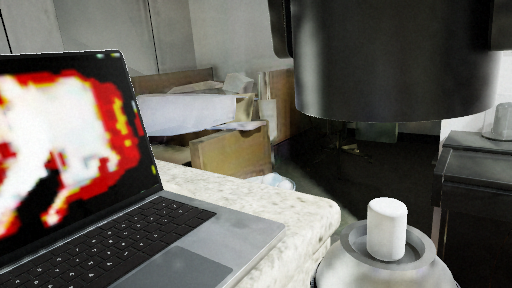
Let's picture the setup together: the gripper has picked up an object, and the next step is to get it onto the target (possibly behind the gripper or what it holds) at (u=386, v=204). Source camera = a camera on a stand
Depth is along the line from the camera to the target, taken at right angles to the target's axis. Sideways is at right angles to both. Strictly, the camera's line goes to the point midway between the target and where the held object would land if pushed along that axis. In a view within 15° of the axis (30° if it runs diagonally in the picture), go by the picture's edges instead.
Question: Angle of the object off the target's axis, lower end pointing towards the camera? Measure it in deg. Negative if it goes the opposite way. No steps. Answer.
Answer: -1
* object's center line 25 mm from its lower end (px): (387, 7)
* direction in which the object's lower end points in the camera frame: [0.09, 0.95, 0.30]

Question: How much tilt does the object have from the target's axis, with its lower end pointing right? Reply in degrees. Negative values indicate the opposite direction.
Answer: 0
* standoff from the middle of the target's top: 34.4 mm
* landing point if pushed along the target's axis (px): (381, 208)
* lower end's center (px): (385, 101)
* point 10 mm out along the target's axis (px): (388, 175)
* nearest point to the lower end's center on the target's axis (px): (391, 99)

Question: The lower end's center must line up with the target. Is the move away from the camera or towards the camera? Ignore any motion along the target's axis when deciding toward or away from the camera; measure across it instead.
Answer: away

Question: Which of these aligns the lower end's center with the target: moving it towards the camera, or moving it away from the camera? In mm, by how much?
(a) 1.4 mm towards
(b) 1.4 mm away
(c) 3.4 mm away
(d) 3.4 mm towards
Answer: c
